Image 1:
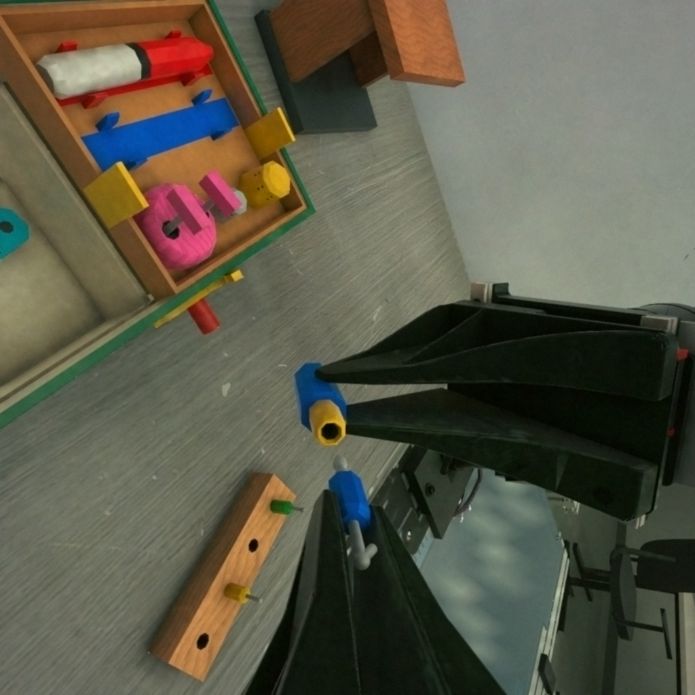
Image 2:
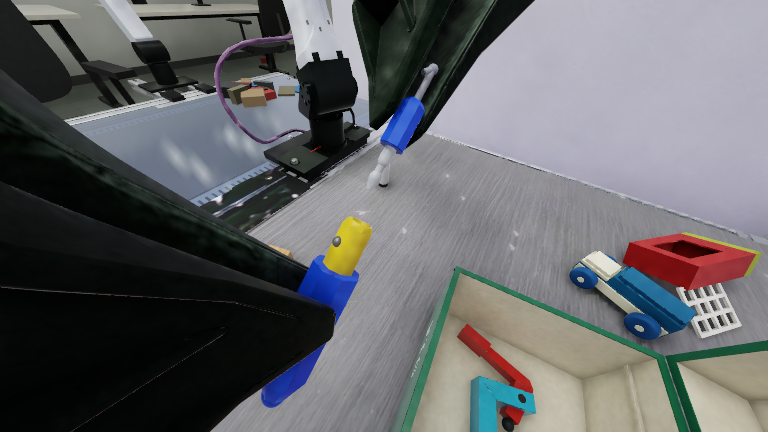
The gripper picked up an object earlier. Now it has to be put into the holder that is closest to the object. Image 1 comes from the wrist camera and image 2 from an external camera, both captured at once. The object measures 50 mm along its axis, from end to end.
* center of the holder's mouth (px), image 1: (330, 432)
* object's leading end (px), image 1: (337, 456)
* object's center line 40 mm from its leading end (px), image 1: (356, 537)
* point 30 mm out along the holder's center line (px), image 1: (342, 479)
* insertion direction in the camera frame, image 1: [-0.15, -0.25, 0.96]
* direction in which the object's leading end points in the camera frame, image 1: [-0.13, -0.24, 0.96]
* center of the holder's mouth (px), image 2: (360, 222)
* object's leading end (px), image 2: (368, 190)
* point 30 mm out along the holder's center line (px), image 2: (399, 146)
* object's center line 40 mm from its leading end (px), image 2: (422, 89)
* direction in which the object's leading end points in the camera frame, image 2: [-0.47, 0.88, 0.02]
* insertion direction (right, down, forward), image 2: [-0.46, 0.89, 0.03]
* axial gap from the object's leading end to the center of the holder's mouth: 11 mm
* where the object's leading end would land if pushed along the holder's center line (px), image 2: (353, 218)
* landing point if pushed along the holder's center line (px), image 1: (333, 440)

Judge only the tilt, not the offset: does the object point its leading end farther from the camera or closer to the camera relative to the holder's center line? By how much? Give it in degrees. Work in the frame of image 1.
farther, 1 deg

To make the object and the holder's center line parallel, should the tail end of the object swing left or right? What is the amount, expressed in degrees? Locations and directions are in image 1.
right, 1 deg

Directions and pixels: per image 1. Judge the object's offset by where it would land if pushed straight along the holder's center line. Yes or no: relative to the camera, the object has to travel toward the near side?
Yes

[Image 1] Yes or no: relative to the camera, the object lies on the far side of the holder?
Yes

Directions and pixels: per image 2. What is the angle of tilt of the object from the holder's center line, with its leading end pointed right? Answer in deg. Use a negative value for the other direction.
-1

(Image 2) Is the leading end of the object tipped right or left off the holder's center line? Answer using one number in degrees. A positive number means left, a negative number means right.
1
